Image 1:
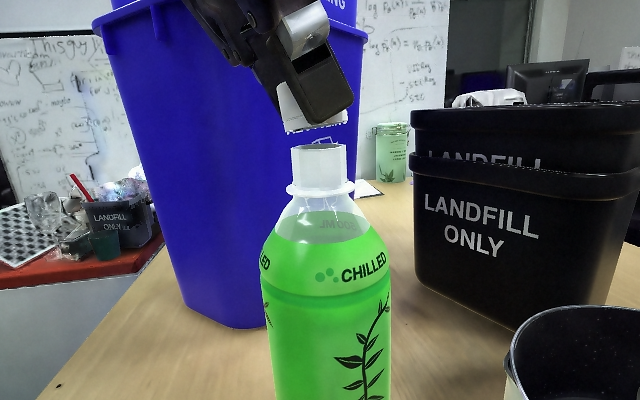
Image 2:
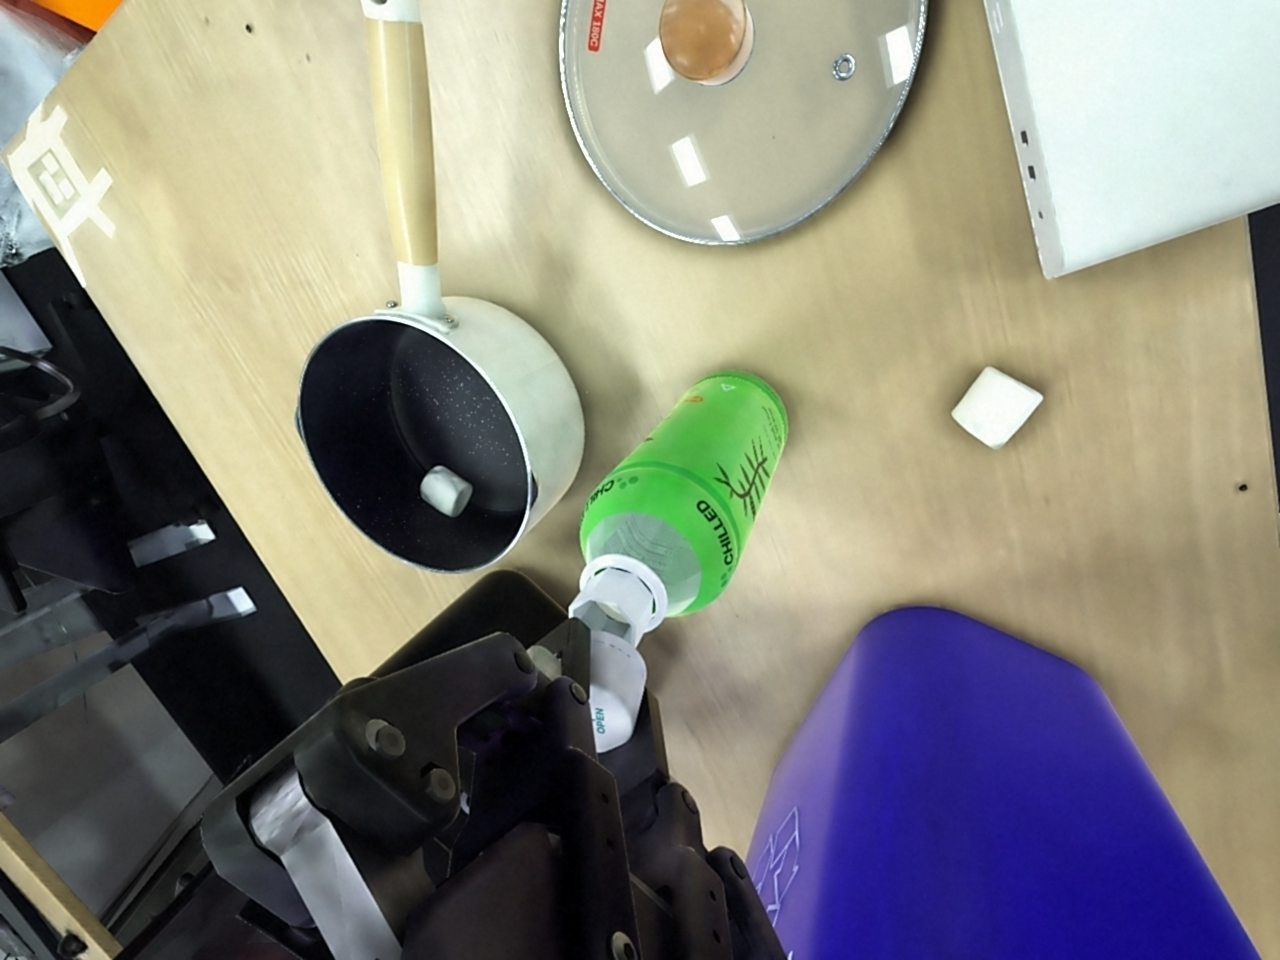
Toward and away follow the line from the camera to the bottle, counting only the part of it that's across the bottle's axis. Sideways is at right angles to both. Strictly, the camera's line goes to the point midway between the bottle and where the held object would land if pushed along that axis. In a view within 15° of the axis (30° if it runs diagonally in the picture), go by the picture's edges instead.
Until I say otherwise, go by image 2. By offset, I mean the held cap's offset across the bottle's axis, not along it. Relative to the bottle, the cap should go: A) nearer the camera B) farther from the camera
A

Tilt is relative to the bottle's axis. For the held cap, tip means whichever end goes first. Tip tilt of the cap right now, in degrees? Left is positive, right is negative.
+9°

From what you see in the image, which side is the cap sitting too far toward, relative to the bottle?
The right

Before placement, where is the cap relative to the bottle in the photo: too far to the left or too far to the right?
It's too far to the right.
